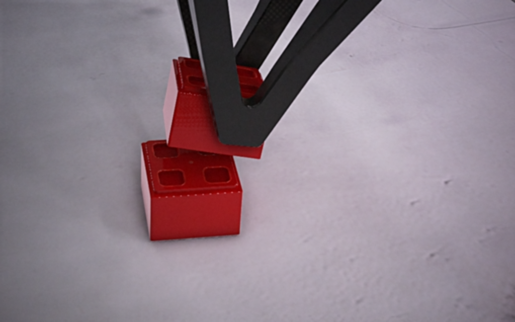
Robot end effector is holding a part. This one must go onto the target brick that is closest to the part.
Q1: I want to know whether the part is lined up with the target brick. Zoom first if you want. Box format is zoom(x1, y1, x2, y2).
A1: zoom(90, 40, 310, 260)
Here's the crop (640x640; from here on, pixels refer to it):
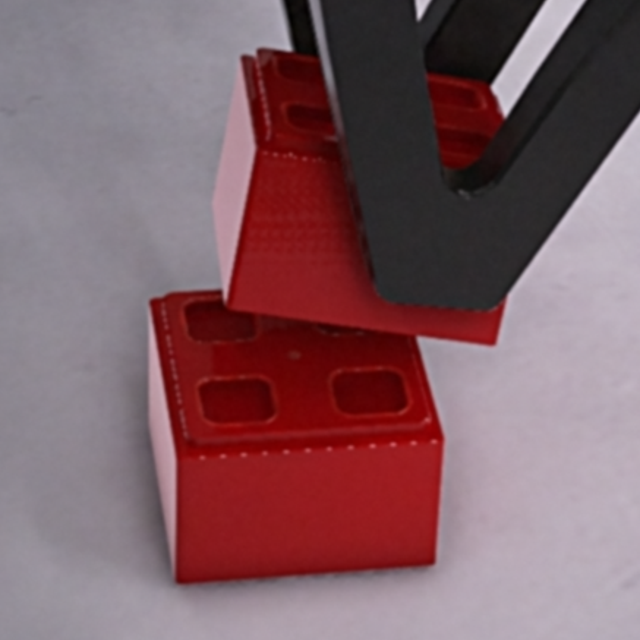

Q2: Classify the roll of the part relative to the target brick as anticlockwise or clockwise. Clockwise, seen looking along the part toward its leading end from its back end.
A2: Clockwise

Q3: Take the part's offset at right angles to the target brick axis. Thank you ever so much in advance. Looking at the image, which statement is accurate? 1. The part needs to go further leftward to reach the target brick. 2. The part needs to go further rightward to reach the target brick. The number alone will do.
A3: 1

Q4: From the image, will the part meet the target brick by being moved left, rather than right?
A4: Yes

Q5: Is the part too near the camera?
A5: No

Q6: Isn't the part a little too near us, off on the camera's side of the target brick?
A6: No

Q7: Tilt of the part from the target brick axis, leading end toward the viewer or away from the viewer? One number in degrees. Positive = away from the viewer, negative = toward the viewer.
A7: -13

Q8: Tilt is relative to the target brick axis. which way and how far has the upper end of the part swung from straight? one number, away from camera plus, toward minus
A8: +13°

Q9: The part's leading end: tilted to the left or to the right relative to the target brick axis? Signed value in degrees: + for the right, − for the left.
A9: -9

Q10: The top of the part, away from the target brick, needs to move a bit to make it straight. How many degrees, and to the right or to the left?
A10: 9° to the left

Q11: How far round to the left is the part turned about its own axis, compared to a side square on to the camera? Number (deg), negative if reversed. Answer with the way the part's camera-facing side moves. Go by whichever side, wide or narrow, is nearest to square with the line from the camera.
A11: -10

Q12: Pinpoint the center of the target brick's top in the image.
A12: [294, 354]

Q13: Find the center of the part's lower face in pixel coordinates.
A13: [350, 273]

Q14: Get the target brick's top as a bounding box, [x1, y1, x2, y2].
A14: [159, 276, 434, 438]

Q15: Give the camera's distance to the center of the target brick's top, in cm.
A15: 37.3 cm

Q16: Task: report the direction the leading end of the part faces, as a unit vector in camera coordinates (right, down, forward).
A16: [-0.21, 0.90, 0.39]

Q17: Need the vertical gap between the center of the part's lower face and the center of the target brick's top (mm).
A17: 11 mm

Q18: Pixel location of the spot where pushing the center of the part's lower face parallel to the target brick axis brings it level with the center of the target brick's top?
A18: [346, 346]
